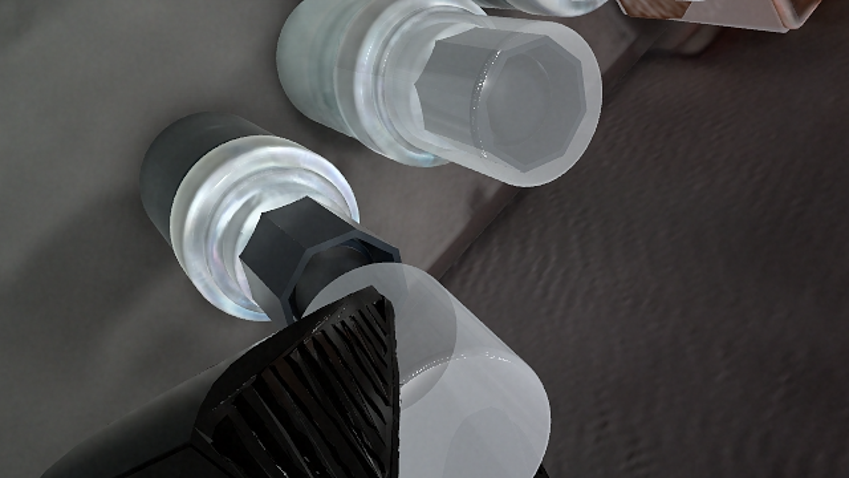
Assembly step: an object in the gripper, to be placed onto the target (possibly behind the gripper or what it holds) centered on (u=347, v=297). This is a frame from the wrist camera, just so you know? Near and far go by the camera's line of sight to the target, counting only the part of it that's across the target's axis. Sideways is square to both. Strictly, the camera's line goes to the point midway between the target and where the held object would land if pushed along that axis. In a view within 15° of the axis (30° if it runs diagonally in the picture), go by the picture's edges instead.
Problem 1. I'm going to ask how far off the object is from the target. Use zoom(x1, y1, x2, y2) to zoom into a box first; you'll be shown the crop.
zoom(220, 108, 590, 478)
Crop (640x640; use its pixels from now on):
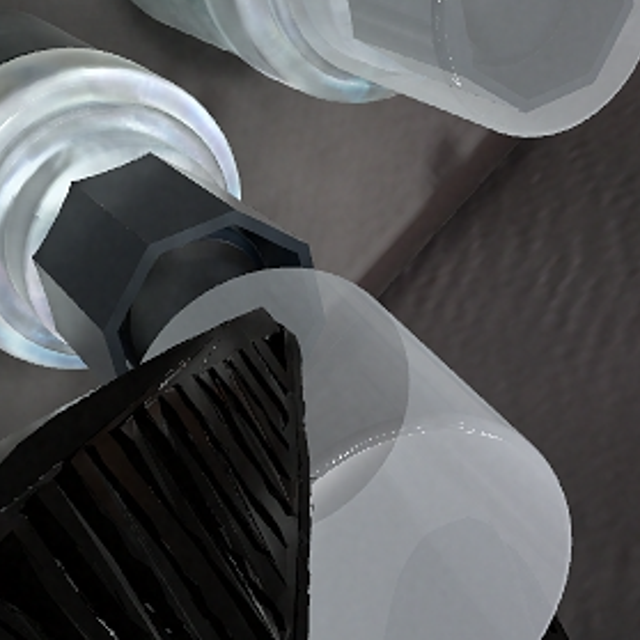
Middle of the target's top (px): (220, 327)
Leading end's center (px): (273, 408)
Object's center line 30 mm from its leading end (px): (384, 558)
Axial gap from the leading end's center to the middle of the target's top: 6 mm
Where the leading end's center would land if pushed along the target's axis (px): (247, 384)
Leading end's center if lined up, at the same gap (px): (245, 349)
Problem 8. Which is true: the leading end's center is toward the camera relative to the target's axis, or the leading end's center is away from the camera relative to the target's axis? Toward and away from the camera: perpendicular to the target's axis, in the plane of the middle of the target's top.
Away
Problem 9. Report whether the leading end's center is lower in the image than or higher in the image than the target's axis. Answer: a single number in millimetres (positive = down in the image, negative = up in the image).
3
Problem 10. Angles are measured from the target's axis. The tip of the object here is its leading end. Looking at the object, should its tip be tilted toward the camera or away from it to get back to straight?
toward
